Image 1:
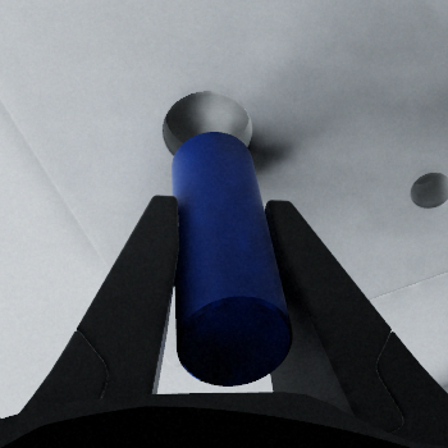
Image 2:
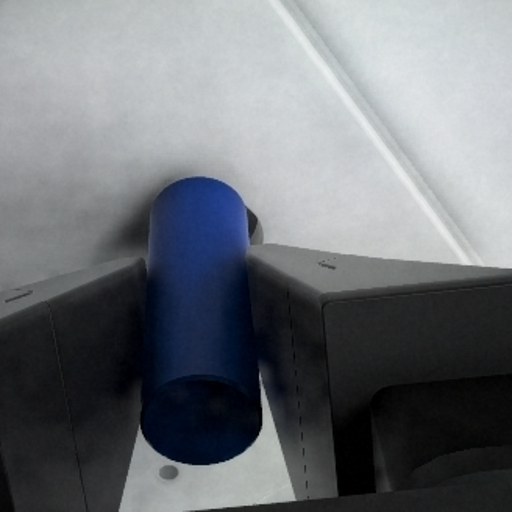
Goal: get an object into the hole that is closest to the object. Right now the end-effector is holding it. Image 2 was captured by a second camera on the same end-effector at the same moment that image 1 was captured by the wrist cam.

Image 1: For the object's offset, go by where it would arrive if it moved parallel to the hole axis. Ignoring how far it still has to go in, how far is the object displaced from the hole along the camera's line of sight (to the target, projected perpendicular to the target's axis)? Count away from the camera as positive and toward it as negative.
+6.7 mm

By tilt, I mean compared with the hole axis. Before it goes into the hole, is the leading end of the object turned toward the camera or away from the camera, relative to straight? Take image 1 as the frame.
away

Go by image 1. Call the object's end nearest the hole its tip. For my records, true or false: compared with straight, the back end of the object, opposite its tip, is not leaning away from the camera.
True

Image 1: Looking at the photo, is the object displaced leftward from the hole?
No

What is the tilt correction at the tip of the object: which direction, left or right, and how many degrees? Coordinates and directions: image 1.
Right, 3.3°

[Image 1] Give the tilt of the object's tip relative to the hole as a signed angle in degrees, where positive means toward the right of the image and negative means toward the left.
-3.3°

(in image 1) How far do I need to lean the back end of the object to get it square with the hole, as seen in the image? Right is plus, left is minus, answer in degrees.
-3.3°
